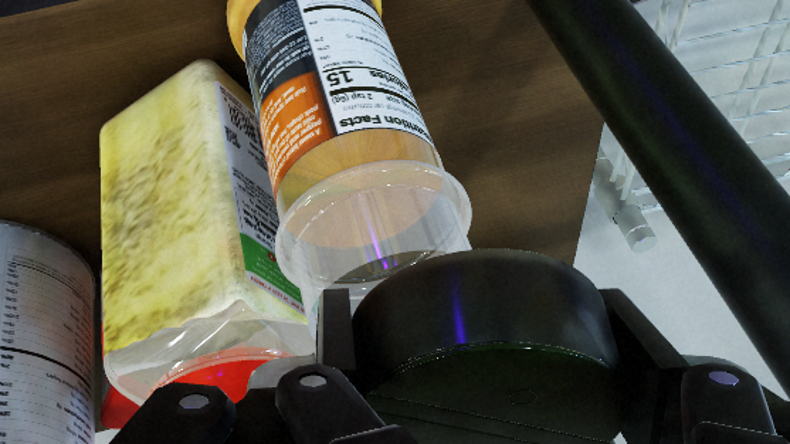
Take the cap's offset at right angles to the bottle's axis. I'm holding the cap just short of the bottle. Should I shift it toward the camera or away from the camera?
I should shift it away from the camera.
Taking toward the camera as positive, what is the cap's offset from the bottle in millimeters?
15.1 mm
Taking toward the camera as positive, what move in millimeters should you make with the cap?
-15.1 mm
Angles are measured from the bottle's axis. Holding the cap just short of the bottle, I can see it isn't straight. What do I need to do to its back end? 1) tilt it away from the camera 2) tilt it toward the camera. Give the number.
1
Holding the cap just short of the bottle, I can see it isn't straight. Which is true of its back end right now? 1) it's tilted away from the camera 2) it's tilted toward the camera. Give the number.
2
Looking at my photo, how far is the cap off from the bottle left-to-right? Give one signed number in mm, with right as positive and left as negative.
+15.1 mm
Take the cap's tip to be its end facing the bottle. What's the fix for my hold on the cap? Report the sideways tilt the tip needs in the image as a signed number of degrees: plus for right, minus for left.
-11°
